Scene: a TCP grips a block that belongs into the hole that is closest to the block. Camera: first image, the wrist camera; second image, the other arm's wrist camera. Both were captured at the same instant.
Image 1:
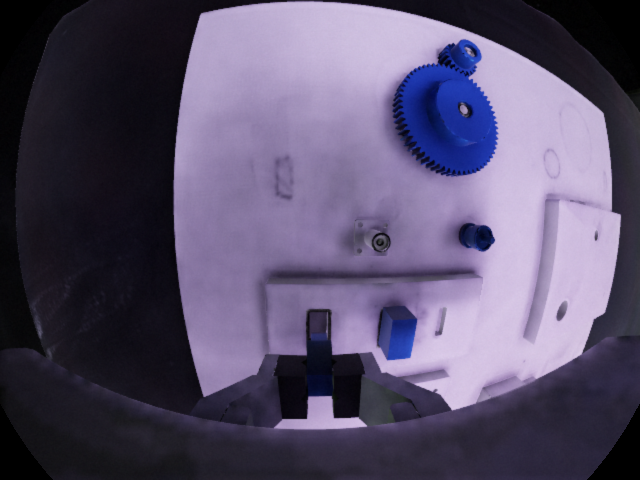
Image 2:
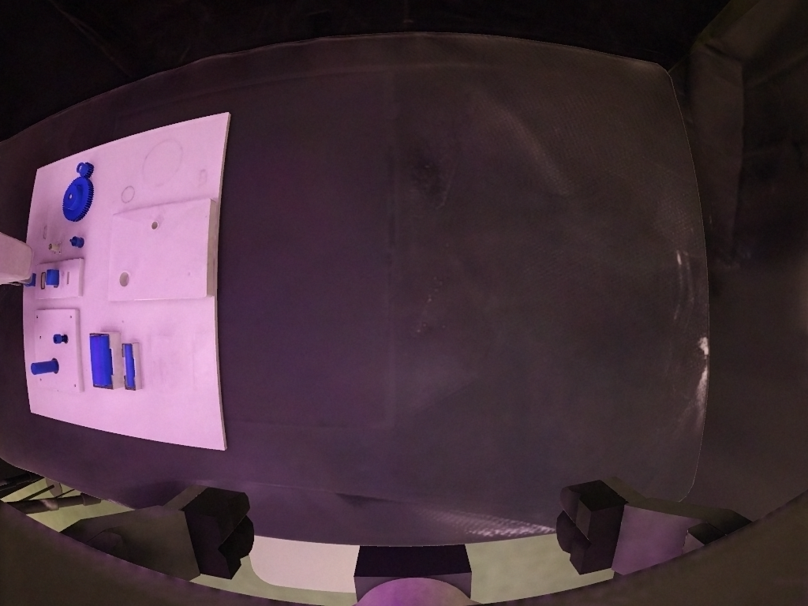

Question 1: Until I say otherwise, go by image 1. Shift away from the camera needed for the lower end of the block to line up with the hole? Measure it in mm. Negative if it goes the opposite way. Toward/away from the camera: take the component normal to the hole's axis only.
0

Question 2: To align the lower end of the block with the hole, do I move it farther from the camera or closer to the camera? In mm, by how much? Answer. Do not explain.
0 mm

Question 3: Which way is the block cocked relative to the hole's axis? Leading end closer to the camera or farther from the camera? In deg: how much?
Farther, 4.1°

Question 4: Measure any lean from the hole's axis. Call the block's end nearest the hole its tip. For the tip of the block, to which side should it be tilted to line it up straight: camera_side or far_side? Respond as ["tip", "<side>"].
["tip", "camera_side"]

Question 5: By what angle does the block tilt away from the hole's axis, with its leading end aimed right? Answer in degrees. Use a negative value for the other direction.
1.1
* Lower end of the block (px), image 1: (319, 350)
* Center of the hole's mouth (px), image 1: (318, 331)
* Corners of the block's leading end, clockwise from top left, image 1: (311, 332), (326, 331), (327, 367), (313, 367)
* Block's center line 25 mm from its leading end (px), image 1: (320, 385)
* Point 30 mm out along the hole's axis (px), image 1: (321, 368)
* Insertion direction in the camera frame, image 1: [-0.04, -0.14, 0.99]
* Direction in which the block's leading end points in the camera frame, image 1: [-0.02, -0.07, 1.00]
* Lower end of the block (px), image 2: (34, 280)
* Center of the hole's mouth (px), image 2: (43, 280)
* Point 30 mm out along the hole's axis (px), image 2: (27, 279)
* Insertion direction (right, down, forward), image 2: [0.01, 0.02, 1.00]
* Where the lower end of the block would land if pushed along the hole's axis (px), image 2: (43, 281)
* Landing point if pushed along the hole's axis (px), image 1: (318, 332)
